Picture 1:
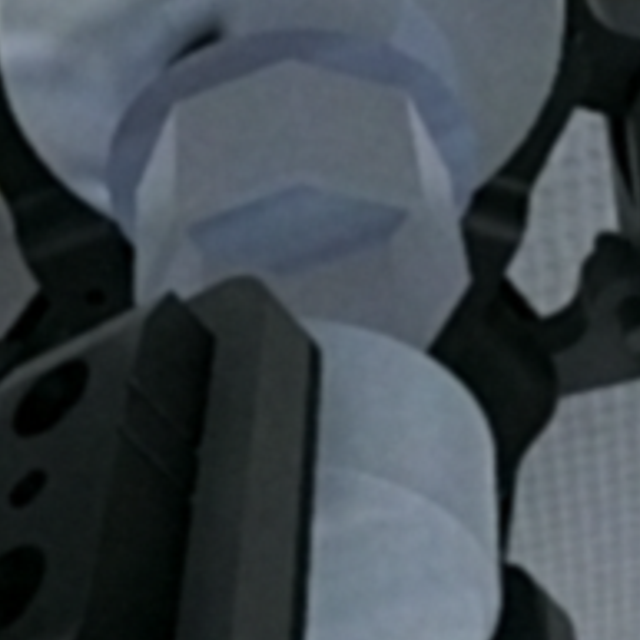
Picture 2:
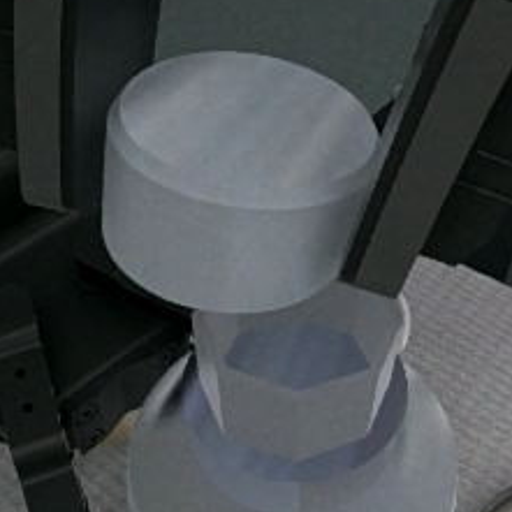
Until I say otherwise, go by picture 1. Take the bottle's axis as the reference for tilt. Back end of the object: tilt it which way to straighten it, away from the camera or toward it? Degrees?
Away from the camera, 8°
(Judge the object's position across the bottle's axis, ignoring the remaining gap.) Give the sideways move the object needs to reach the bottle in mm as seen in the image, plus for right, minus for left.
+1.3 mm
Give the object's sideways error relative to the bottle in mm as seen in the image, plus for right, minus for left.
-1.3 mm
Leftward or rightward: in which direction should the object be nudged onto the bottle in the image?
Rightward
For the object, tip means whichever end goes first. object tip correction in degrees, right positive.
-7
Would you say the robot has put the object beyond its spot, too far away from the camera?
Yes
